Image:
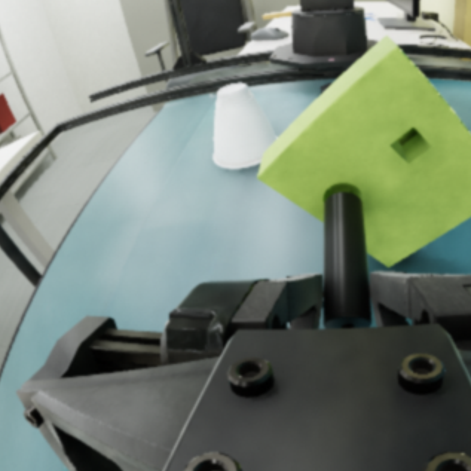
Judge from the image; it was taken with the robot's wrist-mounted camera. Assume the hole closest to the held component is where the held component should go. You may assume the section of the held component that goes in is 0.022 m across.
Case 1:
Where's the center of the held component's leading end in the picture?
[343, 204]
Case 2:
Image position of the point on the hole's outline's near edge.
[341, 182]
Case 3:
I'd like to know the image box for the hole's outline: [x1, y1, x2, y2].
[323, 182, 362, 213]
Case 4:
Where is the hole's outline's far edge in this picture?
[343, 213]
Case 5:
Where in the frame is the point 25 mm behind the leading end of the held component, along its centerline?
[344, 240]
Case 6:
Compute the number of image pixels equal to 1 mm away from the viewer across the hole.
1.3
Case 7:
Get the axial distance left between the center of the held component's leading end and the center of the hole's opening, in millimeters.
8
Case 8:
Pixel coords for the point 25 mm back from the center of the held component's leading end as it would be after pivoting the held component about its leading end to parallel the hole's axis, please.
[345, 236]
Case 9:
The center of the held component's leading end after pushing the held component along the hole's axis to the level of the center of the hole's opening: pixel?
[342, 195]
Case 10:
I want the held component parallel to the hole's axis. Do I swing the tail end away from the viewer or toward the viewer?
toward
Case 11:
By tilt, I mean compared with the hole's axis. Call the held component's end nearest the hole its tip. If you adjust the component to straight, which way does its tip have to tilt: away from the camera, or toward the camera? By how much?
Away from the camera, 8 degrees
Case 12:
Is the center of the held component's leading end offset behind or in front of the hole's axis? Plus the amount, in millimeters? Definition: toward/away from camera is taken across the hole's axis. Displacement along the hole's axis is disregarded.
2 mm in front
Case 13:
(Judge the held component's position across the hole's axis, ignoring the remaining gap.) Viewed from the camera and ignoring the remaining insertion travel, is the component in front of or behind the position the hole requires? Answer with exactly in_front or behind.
in_front
